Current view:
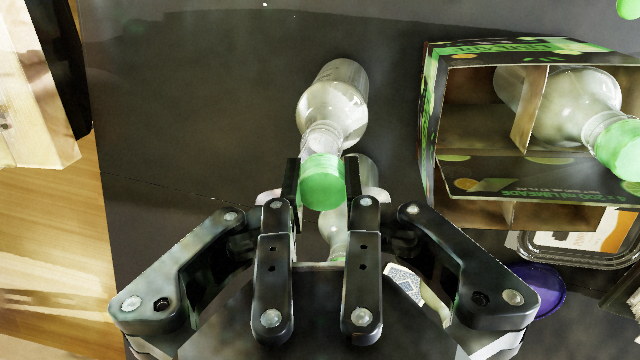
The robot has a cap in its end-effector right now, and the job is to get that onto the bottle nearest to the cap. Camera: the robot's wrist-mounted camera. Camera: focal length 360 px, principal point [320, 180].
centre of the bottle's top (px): [317, 159]
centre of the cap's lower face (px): [322, 172]
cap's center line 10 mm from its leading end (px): [322, 183]
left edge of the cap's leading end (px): [299, 167]
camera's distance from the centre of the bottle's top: 19.3 cm
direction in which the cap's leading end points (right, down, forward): [0.01, -0.60, 0.80]
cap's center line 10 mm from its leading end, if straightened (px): [320, 181]
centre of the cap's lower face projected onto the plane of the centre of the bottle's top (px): [323, 169]
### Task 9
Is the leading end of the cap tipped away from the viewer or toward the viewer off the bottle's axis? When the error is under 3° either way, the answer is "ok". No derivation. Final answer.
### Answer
toward
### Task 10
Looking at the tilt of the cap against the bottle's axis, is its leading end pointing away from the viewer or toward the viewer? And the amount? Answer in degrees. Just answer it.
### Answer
5.6° toward
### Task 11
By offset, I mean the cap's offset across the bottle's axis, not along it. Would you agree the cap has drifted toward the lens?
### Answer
No
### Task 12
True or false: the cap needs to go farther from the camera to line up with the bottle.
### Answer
False
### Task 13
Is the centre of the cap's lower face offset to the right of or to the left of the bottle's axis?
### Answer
right
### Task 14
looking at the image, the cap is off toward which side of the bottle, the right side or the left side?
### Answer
the right side
